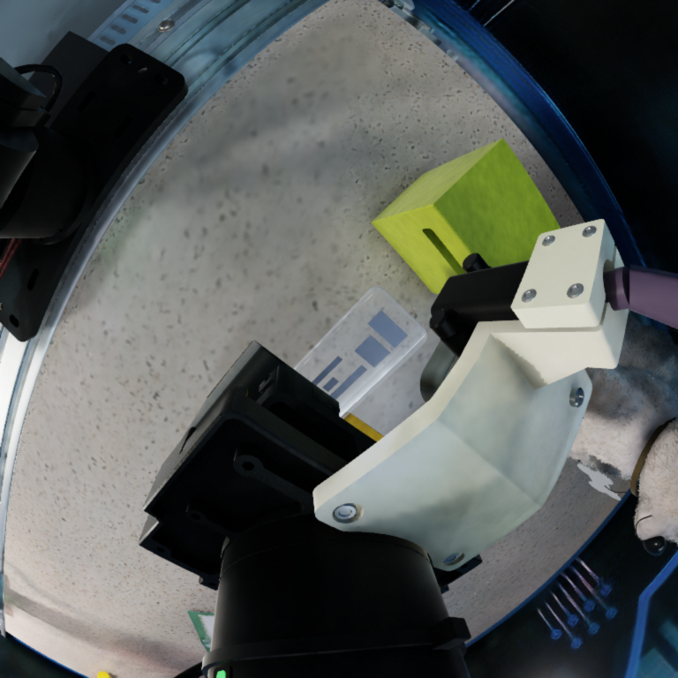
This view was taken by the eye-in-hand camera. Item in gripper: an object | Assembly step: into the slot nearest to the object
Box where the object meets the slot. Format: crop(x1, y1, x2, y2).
crop(280, 160, 520, 400)
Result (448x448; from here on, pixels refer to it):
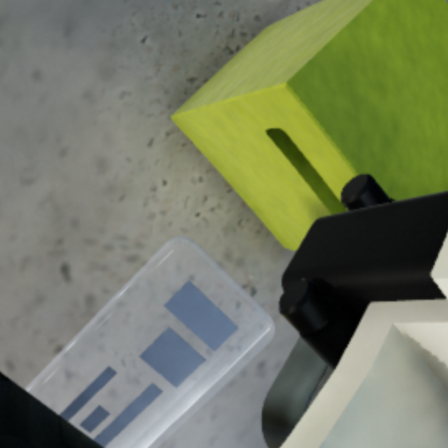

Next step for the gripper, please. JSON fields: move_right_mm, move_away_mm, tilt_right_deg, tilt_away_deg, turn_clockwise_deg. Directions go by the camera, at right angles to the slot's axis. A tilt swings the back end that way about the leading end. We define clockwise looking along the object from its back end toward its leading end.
{"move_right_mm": 0.6, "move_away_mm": -5.9, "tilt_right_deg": 0, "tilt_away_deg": -10, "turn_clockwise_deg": -1}
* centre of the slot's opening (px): x=322, y=191
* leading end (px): x=233, y=279

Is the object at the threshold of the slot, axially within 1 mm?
no
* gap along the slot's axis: 31 mm
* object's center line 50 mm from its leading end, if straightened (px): x=91, y=422
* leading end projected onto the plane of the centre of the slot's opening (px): x=315, y=195
